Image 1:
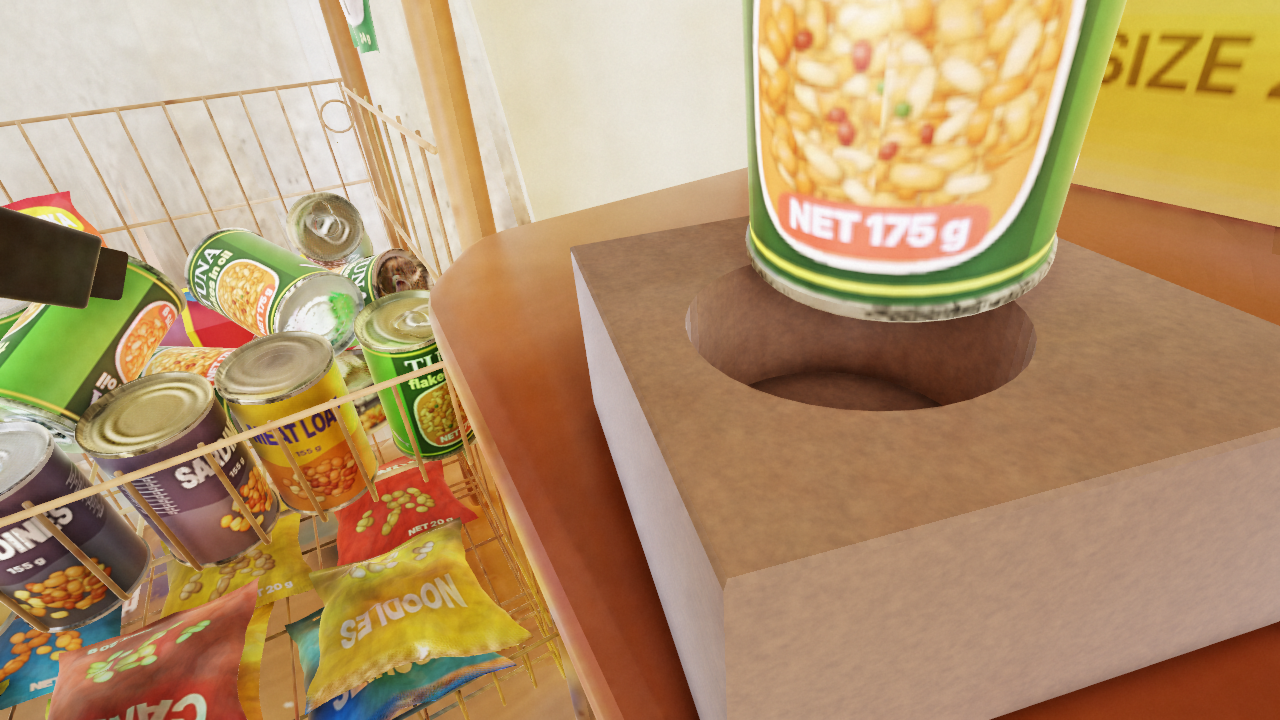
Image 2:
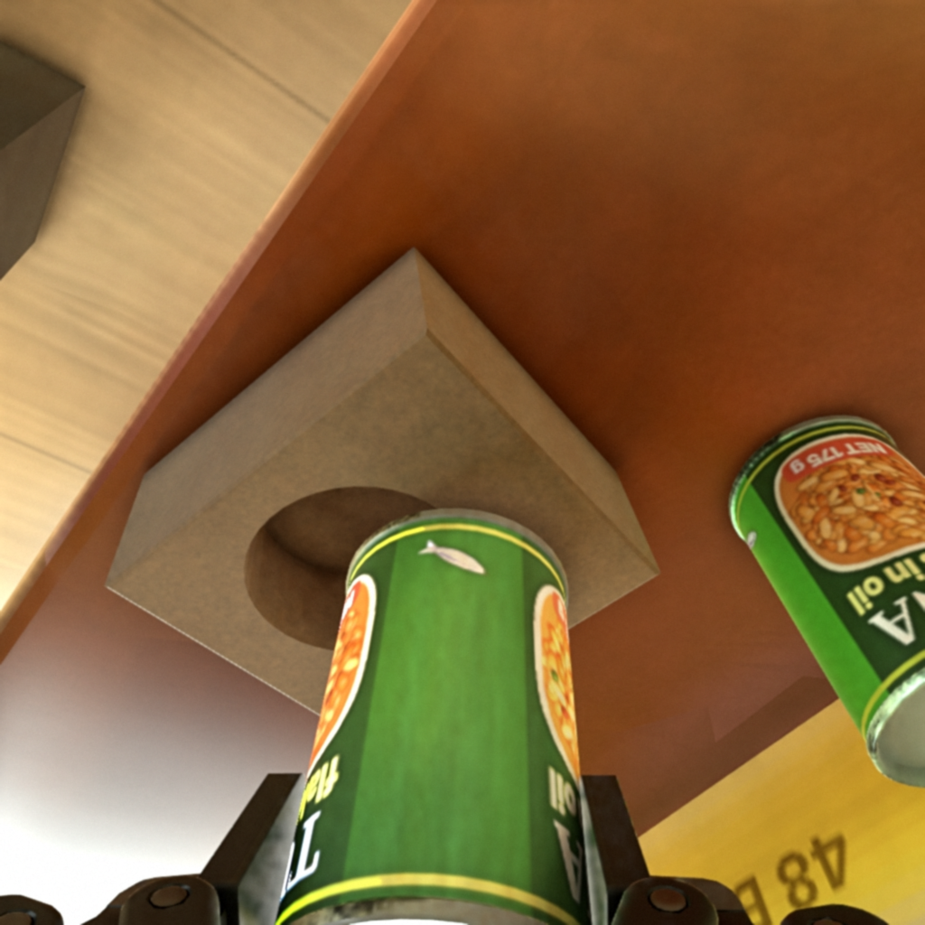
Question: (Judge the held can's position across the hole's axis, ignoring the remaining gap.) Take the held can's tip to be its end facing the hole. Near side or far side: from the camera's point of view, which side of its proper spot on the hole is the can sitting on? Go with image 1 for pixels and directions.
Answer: Far side
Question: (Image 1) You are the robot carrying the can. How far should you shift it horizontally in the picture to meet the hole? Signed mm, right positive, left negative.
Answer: -5.4 mm
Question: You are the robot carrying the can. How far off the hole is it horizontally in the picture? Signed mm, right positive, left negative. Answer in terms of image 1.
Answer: +5.4 mm
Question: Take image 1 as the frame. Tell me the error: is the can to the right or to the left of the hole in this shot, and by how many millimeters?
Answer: To the right, 5.4 millimeters
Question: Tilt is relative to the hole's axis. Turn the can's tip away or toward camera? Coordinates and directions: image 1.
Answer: toward
